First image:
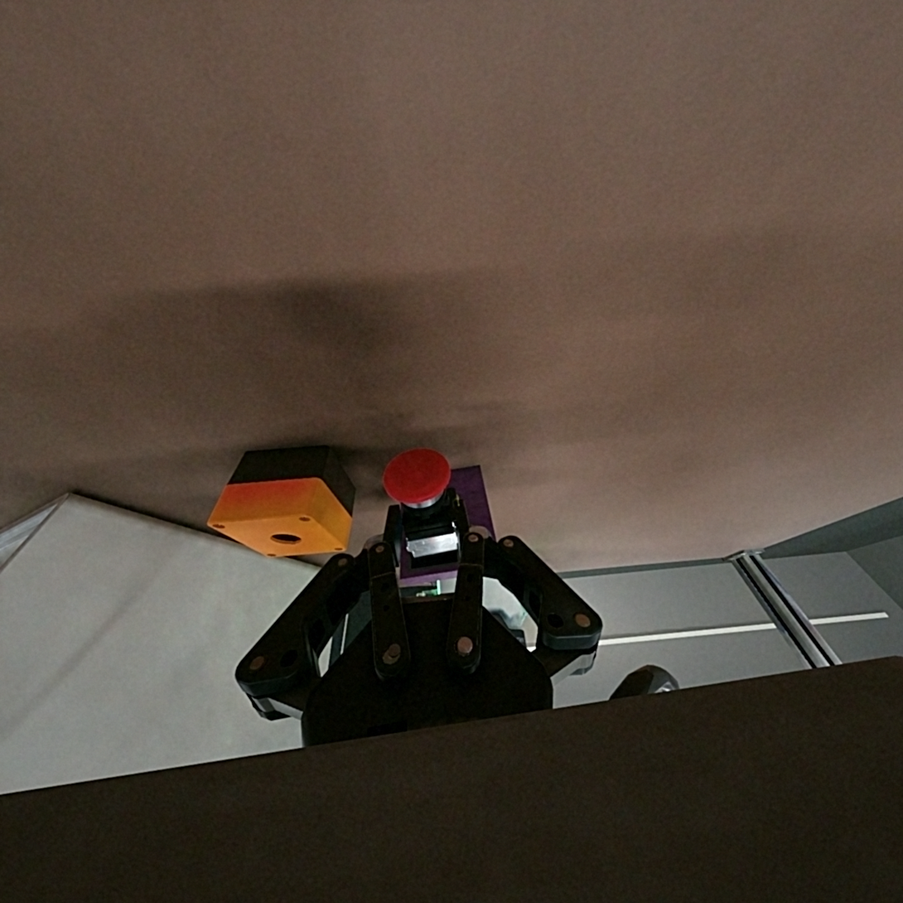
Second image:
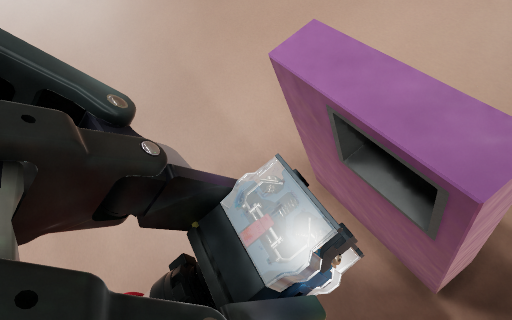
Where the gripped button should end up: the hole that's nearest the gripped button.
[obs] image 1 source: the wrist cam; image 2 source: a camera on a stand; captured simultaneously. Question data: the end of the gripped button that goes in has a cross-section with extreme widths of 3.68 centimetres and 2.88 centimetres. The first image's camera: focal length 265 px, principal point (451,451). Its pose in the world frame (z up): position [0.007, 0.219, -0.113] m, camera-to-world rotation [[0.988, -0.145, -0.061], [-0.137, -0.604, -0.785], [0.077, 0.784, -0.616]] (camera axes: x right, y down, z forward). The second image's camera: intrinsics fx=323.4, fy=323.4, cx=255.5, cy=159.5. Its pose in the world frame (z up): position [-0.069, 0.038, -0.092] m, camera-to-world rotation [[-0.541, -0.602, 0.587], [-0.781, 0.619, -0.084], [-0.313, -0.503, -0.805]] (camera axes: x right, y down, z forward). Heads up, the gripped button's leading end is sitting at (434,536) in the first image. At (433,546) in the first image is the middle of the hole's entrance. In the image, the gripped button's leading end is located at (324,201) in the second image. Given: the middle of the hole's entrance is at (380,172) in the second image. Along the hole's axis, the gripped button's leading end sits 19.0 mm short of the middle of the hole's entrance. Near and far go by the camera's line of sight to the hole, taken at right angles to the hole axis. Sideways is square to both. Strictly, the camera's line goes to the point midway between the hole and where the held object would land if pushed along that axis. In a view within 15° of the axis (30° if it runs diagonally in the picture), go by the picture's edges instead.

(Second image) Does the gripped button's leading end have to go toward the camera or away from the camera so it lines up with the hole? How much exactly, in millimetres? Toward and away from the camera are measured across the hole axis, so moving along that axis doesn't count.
Toward, 2 mm

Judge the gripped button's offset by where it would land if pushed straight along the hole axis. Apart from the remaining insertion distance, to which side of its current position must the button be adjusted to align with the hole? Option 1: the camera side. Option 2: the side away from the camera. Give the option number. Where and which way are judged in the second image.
1

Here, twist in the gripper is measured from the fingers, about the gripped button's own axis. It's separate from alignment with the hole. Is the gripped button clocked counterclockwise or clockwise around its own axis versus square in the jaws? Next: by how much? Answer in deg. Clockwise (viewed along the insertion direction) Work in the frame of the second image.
Counterclockwise, 3.2°

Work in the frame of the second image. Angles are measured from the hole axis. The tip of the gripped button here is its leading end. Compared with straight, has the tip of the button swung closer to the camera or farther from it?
closer

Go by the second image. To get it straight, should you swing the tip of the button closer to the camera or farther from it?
farther

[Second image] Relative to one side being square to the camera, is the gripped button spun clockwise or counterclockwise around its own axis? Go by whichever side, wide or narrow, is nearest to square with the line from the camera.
Counterclockwise

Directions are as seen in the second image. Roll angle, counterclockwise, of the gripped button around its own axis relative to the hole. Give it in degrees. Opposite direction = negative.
3.4

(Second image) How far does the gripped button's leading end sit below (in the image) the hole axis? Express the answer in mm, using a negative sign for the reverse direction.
-4
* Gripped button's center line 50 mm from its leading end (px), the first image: (423,498)
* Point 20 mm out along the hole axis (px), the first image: (428,538)
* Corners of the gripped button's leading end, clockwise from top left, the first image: (412,524), (451,517), (457,550), (414,558)
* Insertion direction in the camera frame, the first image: [0.14, 0.60, 0.79]
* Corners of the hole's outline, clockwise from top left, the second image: (332,112), (437,189), (427,232), (343,161)
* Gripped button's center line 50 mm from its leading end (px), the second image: (206,298)
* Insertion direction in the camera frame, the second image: [0.78, -0.62, 0.08]
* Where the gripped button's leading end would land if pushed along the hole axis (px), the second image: (369,164)
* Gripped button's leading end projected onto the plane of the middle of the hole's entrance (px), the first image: (438,544)
